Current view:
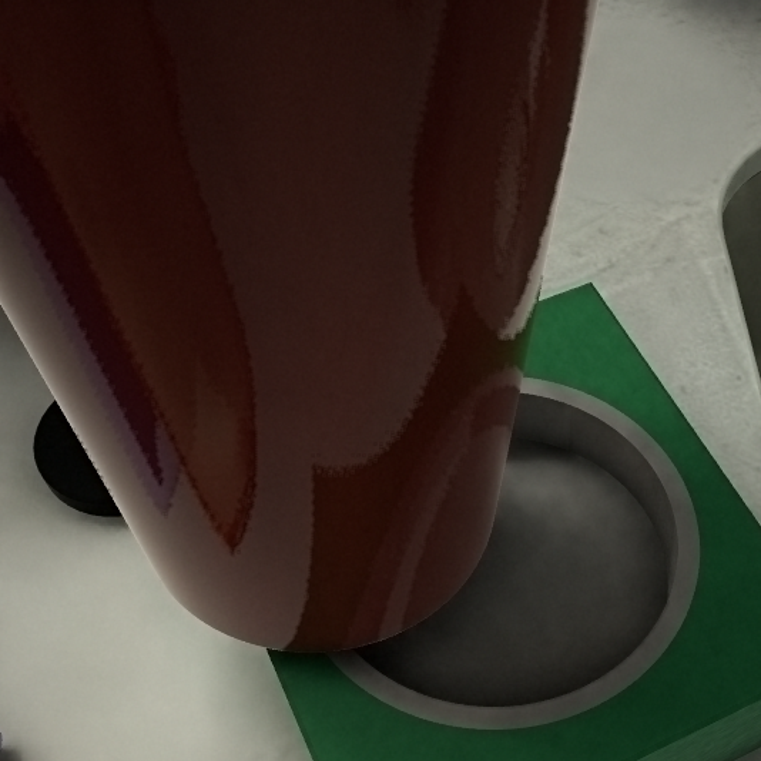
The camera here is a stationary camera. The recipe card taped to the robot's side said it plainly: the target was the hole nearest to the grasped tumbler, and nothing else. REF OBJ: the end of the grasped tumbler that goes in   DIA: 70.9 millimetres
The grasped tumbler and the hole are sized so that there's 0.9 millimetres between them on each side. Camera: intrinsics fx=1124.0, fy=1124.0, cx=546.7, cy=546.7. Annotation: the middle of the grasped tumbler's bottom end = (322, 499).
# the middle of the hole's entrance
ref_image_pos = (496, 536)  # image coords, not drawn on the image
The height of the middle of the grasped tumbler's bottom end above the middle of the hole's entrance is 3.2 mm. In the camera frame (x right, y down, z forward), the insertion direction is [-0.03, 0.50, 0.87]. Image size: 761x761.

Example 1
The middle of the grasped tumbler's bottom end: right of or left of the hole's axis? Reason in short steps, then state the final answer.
Leading end at (322, 499), hole at (496, 536)
Gap along the axis ≈ 3.2 mm
Pushed straight in, it lands at (324, 508)
Its miss has a component of 165.7 px left
Scale that way ≈ 5.02 px/mm
Offset = 165.7 / 5.02 = 33.0 mm
=> Left
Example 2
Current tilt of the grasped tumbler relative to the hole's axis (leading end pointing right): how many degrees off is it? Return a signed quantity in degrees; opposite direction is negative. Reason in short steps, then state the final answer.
Leading end at (322, 499)
50 mm back along its center line: (295, 328)
If it were straight, that would be at (276, 332)
The difference has a component of 19.4 px right
At about 6.31 px/mm, that's 19.4 / 6.31 = 3.1 mm
Its rear end leans asin(3.1 / 50) = 4° that way, so its leading end points left
=> -4
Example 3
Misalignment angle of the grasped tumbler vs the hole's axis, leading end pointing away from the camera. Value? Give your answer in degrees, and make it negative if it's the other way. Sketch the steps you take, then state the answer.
If it were straight, the grasped tumbler would be seen about 34° from end-on
It's seen about 34° from end-on
Its rear end leans 34 - 34 = 0°
=> 0
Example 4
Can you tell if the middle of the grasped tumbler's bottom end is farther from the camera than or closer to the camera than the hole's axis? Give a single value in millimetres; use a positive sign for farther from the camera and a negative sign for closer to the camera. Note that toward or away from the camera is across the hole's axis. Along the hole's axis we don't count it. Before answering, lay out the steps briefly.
Leading end at (322, 499), hole at (496, 536)
Gap along the axis ≈ 3.2 mm
Pushed straight in, it lands at (324, 508)
Its miss has a component of 52.7 px farther from the camera
Scale that way ≈ 4.24 px/mm
Offset = 52.7 / 4.24 = 12.4 mm
=> 12.4
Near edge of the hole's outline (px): (528, 704)
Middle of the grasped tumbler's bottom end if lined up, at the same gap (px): (496, 528)
